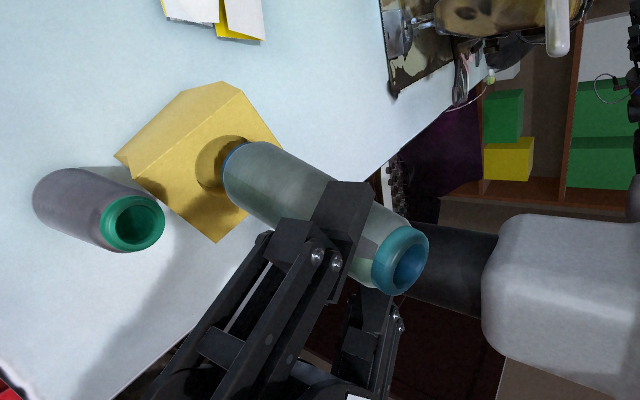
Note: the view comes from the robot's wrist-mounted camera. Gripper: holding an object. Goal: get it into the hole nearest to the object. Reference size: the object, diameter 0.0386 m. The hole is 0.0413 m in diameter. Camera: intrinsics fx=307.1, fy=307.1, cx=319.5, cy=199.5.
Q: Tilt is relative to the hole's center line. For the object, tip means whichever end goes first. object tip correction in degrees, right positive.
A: 6
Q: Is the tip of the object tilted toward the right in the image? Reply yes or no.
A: no
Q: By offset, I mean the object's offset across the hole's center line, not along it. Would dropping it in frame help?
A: Yes
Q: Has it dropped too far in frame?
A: No
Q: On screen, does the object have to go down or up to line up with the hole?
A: Down
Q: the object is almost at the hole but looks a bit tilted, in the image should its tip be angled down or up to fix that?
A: its tip should be angled up.
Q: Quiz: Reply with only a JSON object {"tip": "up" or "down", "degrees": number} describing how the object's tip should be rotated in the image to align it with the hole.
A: {"tip": "up", "degrees": 4}
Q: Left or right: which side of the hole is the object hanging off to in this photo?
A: right
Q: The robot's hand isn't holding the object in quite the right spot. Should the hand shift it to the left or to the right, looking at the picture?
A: It should shift it to the left.
